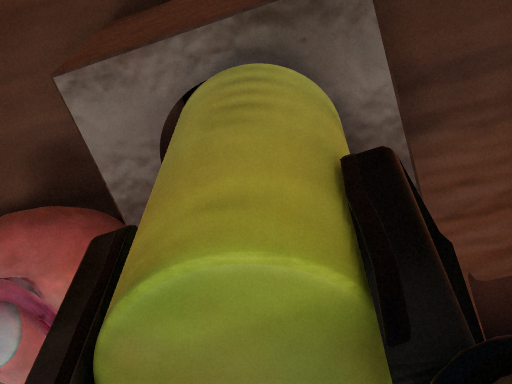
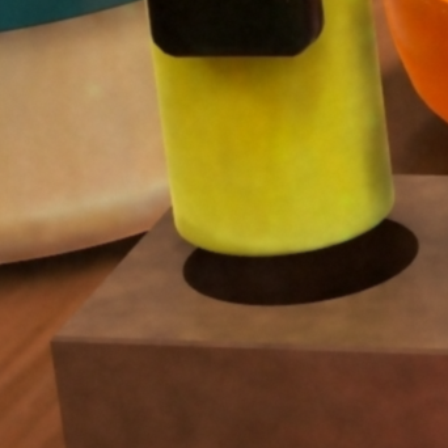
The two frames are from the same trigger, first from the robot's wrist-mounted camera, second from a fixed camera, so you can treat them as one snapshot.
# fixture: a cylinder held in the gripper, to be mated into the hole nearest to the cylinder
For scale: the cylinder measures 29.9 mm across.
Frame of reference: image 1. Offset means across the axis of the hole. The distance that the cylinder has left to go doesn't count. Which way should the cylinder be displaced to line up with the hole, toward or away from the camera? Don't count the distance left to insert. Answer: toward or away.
away

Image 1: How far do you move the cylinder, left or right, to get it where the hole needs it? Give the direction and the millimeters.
2.6 mm left
